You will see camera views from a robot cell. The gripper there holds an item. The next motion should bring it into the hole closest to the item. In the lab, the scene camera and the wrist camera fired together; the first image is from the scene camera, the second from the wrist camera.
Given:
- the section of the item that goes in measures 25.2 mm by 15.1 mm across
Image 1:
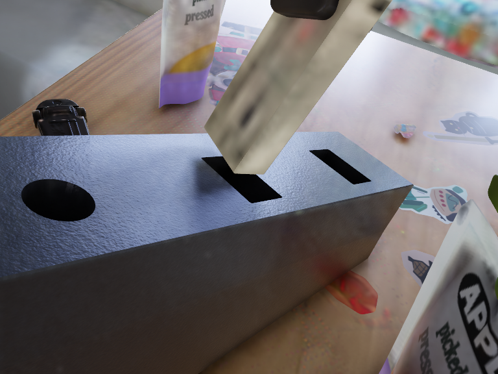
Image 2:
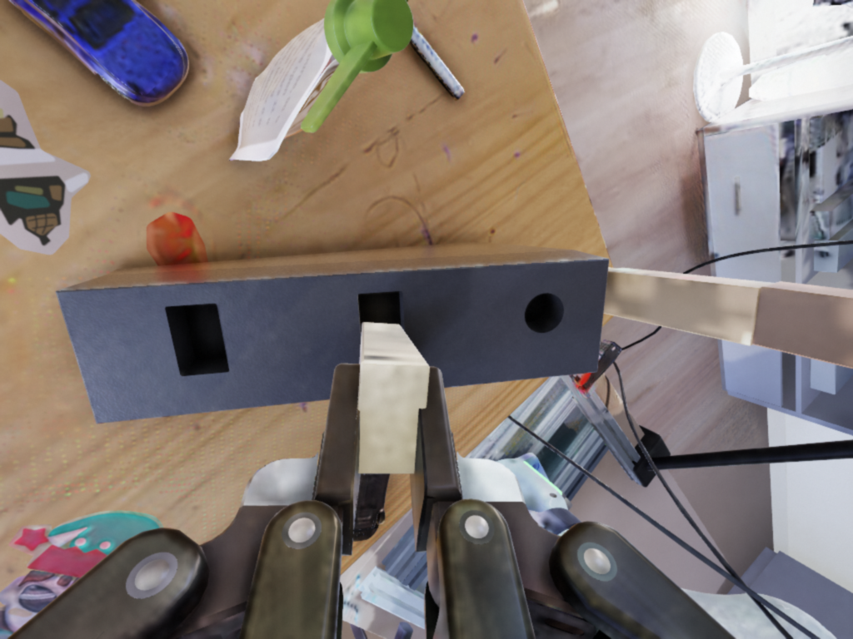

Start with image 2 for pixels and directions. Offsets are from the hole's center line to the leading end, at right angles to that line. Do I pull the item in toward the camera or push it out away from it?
Pull it in toward the camera, 9.7 mm.
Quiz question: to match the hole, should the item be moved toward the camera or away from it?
Toward it
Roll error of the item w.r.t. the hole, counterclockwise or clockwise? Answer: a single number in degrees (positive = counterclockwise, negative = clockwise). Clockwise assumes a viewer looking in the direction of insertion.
-8
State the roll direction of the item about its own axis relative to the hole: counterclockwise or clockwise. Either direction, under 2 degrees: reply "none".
Clockwise
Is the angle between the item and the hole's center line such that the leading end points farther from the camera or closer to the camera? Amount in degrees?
Farther, 10 degrees
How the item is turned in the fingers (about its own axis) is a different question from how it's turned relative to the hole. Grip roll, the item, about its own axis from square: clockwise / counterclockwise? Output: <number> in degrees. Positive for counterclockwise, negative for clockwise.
-1
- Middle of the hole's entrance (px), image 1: (241, 177)
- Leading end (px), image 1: (233, 151)
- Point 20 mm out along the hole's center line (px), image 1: (264, 129)
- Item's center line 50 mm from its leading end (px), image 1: (309, 34)
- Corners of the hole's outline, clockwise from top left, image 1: (200, 157), (233, 155), (283, 197), (251, 203)
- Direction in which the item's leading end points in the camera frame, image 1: [-0.50, 0.70, 0.51]
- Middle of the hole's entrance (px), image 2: (382, 326)
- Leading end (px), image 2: (379, 353)
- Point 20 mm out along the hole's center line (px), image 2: (385, 343)
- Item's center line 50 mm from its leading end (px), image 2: (386, 390)
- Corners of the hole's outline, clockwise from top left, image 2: (357, 293), (402, 291), (405, 356), (362, 359)
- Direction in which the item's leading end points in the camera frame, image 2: [-0.16, -0.12, 0.98]
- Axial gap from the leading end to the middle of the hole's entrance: 4.8 mm
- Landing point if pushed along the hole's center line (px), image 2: (378, 349)
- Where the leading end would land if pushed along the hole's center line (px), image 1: (228, 161)
